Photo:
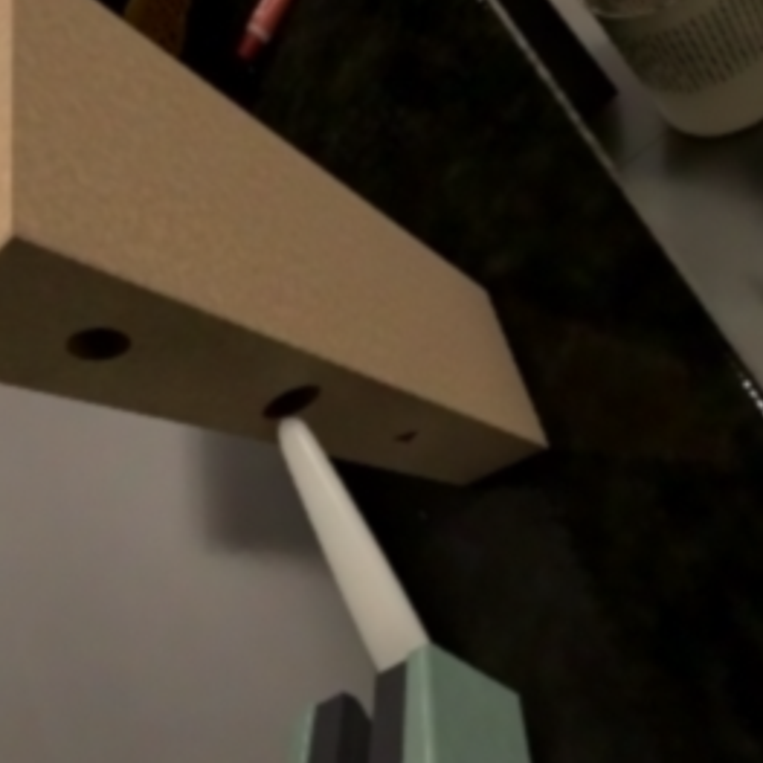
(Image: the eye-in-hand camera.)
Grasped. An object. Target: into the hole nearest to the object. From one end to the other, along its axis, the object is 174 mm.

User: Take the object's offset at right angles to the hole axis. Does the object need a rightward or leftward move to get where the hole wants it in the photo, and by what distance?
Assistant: Rightward, 1.7 mm
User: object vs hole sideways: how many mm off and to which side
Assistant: 1.7 mm, left
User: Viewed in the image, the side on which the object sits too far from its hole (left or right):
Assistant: Left
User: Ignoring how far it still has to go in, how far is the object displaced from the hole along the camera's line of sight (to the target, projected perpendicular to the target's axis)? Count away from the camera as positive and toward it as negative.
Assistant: +4.6 mm
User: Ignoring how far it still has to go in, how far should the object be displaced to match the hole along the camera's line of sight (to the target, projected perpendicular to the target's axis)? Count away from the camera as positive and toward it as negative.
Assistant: -4.6 mm
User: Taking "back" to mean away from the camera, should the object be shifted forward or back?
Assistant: forward
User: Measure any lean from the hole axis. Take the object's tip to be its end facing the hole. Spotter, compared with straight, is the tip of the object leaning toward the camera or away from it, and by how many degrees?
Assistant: Toward the camera, 13°
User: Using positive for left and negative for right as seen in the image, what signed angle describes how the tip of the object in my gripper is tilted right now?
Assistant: 14°
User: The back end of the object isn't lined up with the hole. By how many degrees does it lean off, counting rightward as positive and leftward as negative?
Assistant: +14°
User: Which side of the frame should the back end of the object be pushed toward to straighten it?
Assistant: Left
